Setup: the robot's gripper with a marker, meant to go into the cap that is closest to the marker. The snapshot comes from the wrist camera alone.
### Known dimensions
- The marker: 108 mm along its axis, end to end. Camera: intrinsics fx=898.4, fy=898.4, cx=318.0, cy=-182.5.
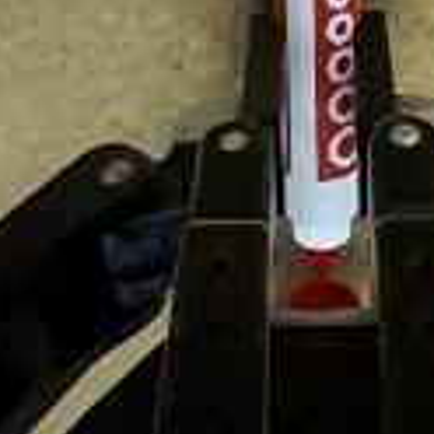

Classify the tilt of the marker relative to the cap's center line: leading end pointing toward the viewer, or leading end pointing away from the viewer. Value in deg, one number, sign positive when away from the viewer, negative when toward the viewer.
0
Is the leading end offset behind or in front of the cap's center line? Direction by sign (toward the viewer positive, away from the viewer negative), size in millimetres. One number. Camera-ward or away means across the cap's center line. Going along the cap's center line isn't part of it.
-2
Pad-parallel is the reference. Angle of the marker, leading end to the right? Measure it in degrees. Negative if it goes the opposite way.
0
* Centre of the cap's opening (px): (323, 304)
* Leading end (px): (322, 273)
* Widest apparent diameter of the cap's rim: 62 px
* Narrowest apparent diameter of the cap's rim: 42 px
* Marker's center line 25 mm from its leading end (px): (320, 166)
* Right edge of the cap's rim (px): (354, 303)
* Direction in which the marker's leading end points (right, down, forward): [0.02, 0.99, 0.16]
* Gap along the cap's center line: 6 mm
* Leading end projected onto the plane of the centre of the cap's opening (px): (323, 299)
